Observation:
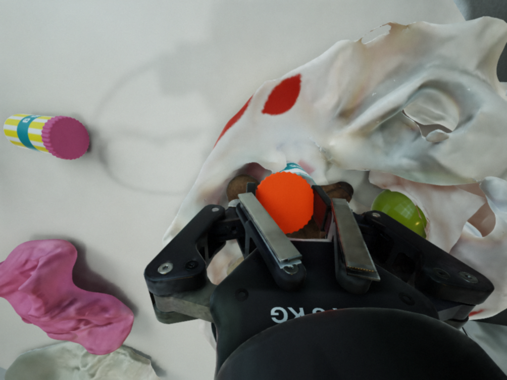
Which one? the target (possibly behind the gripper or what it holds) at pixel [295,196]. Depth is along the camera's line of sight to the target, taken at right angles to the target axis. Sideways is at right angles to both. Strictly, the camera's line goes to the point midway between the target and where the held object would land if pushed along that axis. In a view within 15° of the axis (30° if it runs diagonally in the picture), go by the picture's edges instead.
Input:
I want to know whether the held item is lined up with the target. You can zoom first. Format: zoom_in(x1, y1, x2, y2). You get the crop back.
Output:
zoom_in(200, 120, 360, 280)
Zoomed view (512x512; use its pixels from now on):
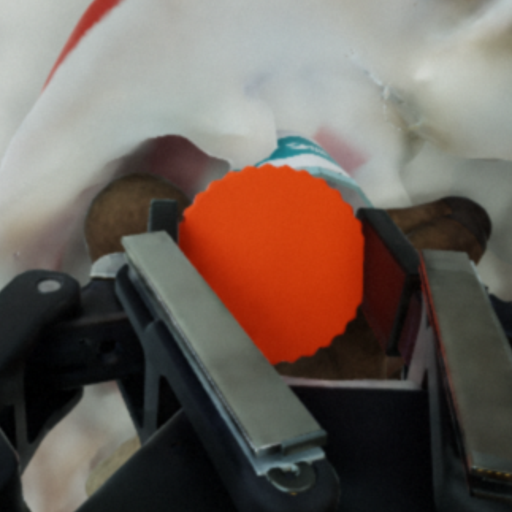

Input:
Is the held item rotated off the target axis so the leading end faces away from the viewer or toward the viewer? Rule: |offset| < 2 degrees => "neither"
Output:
Away

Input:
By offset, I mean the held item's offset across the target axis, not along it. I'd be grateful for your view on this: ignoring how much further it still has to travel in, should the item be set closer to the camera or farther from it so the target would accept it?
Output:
farther

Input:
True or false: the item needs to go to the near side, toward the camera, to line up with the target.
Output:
False

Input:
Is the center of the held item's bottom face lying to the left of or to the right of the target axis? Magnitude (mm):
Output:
12.3 mm left

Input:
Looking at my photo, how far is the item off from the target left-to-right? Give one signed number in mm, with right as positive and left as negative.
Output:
-12.3 mm

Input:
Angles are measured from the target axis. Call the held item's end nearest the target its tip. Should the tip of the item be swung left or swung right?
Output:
It should be swung right.
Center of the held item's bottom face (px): (265, 262)
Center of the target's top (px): (305, 243)
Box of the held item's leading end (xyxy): [169, 166, 361, 359]
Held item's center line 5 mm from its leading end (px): (269, 263)
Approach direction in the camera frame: [0.00, -0.45, 0.89]
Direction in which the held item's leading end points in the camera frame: [-0.03, 0.02, 1.00]
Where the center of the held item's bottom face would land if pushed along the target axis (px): (256, 228)
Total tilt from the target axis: 28 degrees
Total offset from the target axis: 16.1 mm
